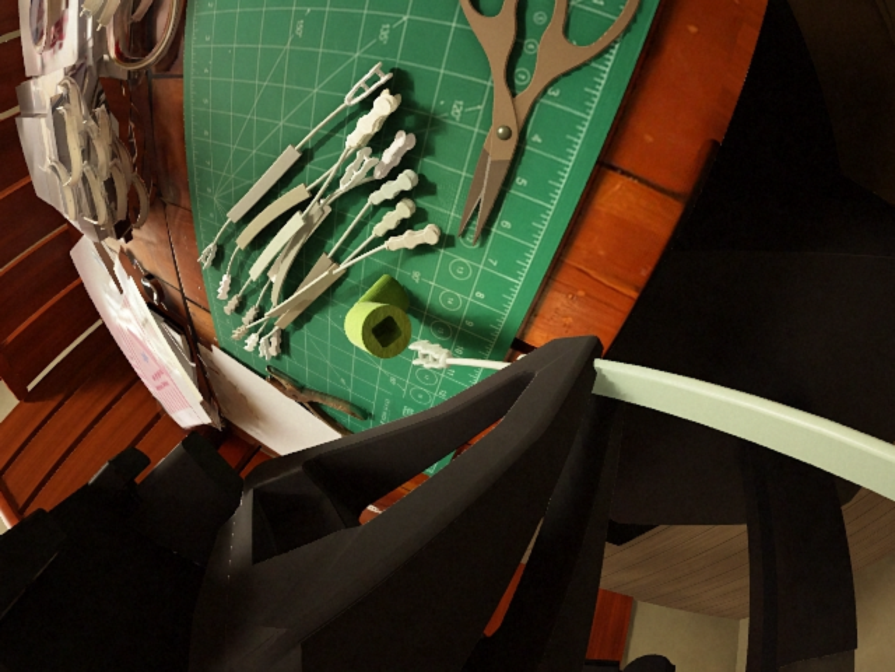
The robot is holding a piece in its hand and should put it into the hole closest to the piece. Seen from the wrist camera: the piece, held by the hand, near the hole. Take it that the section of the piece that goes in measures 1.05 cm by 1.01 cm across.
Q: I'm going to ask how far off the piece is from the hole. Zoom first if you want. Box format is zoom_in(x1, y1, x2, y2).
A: zoom_in(330, 240, 470, 380)
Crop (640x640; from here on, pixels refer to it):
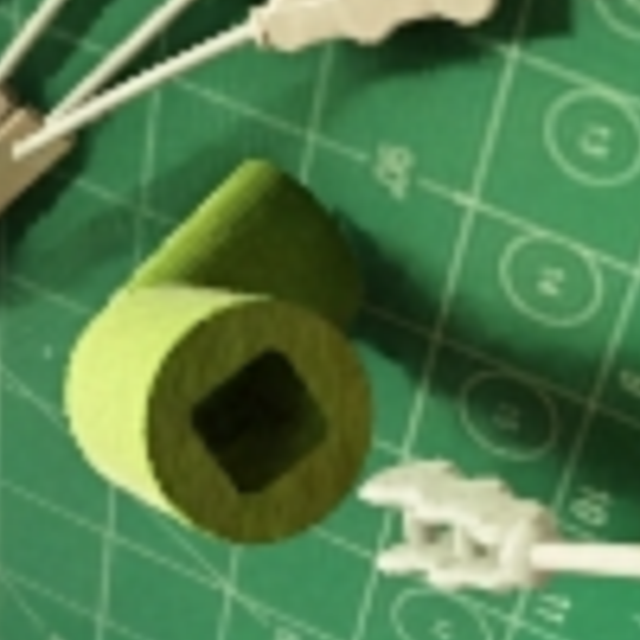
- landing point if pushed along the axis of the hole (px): (315, 477)
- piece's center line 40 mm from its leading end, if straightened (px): (597, 588)
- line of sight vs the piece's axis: 24°

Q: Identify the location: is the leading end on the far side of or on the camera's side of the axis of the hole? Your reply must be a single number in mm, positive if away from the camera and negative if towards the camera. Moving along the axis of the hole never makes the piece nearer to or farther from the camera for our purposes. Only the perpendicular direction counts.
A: 8.7

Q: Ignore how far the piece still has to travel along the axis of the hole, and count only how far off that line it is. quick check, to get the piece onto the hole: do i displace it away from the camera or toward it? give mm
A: toward the camera, 8.7 mm
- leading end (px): (402, 512)

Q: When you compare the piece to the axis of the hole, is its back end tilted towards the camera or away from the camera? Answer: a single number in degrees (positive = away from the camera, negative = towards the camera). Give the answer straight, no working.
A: -2

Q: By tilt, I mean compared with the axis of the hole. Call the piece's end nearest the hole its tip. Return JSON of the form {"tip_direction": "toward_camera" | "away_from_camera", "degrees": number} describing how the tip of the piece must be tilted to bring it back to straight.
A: {"tip_direction": "toward_camera", "degrees": 2}
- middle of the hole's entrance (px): (261, 422)
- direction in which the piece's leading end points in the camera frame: [-0.45, -0.12, 0.89]

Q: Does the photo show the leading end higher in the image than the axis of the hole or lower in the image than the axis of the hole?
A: lower

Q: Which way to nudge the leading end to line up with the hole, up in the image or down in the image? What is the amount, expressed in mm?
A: up, 3.7 mm

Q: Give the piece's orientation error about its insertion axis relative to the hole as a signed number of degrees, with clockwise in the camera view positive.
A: 22°

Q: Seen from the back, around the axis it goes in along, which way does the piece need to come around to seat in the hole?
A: Counterclockwise
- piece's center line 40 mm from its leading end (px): (584, 587)
